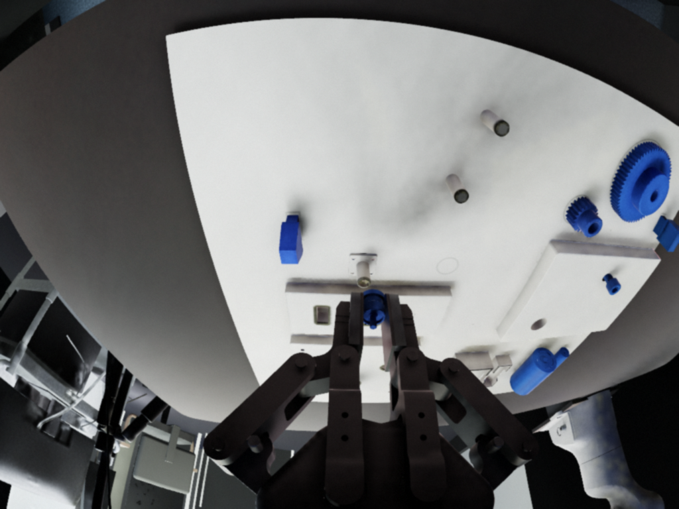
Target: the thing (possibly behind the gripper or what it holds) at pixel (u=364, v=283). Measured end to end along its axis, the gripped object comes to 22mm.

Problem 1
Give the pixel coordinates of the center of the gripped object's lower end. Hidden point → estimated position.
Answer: [372, 297]

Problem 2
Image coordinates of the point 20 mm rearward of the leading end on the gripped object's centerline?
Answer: [373, 324]

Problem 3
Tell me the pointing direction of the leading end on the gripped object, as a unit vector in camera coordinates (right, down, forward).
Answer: [0.05, -0.59, 0.81]

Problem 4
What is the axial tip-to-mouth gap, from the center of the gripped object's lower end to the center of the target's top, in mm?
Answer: 14.0 mm

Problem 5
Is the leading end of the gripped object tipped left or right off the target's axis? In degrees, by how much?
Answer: Right, 2°

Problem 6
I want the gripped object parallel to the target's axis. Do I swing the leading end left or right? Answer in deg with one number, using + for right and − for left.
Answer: -2

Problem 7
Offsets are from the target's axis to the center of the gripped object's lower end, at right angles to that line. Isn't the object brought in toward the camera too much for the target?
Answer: Yes

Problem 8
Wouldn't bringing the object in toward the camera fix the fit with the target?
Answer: No

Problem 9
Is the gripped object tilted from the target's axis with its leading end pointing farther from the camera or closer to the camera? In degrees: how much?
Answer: Farther, 6°

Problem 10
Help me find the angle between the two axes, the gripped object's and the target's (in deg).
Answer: 6°
